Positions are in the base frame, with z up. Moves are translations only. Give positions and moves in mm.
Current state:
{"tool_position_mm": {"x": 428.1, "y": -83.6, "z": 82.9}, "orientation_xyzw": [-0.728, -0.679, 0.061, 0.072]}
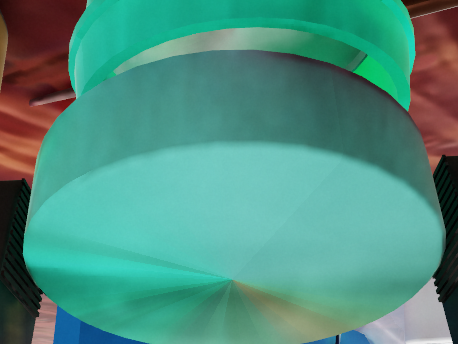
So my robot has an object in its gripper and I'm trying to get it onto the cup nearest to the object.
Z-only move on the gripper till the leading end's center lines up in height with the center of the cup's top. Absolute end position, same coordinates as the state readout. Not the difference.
{"x": 428.1, "y": -83.6, "z": 68.7}
